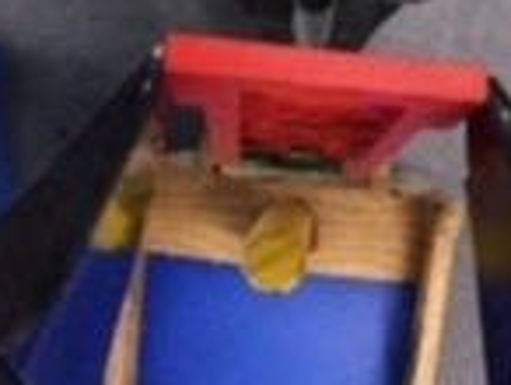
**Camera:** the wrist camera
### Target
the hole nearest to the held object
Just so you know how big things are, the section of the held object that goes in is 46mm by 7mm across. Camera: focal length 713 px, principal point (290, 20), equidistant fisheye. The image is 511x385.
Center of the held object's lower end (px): (290, 164)
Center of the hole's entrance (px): (292, 167)
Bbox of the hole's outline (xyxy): [215, 144, 370, 190]
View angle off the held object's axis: 10°
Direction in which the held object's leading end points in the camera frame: [-0.07, 0.36, 0.93]
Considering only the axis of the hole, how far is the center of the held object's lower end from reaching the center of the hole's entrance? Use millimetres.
Unclear from nearly end-on: probably 5 to 29 mm. A side view would settle it.
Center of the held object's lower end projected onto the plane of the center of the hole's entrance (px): (291, 162)
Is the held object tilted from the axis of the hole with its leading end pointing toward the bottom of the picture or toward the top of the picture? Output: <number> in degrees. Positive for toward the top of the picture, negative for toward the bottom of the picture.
-13
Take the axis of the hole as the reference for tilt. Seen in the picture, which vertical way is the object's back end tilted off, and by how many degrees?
Up, 13°
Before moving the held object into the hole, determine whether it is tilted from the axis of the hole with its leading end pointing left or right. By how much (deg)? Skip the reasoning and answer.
7° left
